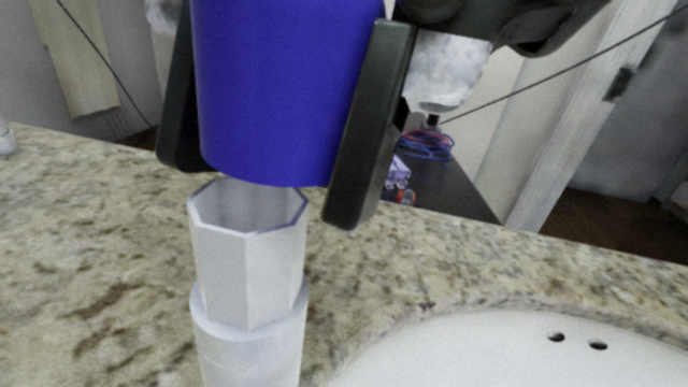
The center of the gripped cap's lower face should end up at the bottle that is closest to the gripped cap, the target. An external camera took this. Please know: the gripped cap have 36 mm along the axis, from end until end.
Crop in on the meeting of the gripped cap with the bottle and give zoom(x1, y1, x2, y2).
zoom(70, 0, 450, 380)
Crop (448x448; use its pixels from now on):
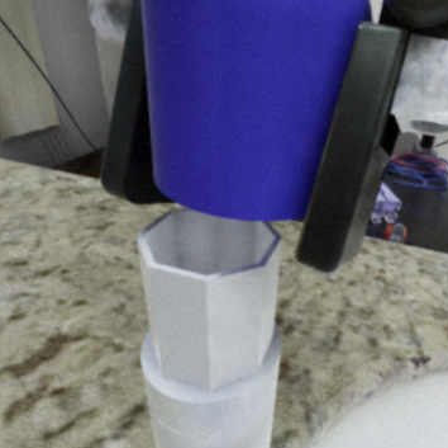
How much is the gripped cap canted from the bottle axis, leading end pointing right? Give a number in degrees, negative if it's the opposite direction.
-0.6
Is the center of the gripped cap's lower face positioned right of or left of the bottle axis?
right
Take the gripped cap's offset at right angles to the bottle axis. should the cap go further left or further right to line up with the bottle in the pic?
further left
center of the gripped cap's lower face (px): x=252, y=176
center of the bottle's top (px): x=212, y=235
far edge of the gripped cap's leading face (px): x=249, y=147
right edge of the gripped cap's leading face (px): x=338, y=182
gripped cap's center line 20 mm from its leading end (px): x=259, y=69
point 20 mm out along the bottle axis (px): x=211, y=147
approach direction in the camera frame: [-0.15, 0.85, 0.50]
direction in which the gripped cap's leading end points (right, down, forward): [-0.15, 0.86, 0.49]
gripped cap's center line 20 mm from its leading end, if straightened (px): x=258, y=69
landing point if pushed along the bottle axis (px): x=249, y=238
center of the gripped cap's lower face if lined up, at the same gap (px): x=211, y=172
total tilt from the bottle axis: 0.7°
